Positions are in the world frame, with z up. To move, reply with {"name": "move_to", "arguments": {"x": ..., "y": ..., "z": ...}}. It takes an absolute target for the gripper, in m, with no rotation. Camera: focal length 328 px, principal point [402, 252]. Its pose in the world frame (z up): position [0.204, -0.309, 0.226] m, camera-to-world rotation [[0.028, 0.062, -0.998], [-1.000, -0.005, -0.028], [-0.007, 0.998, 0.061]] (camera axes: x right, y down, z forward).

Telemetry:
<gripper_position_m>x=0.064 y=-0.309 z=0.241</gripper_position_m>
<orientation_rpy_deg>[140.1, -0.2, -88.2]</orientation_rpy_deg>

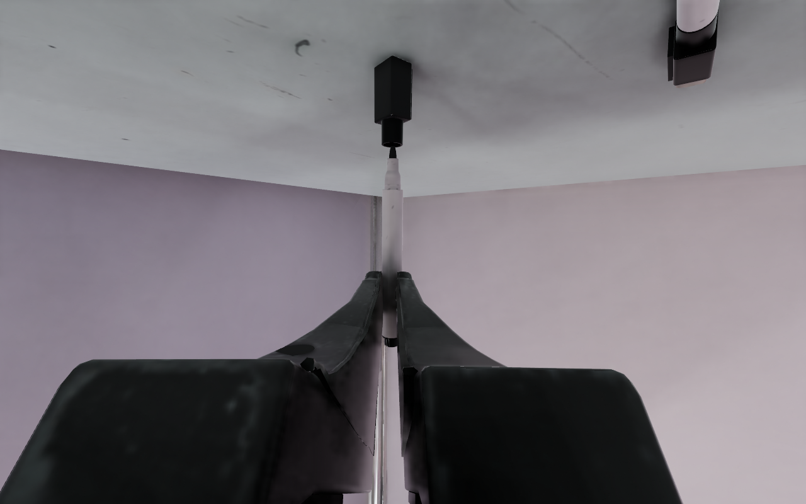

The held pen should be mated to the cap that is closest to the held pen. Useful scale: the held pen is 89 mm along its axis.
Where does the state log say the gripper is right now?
x=0.064 y=-0.309 z=0.241
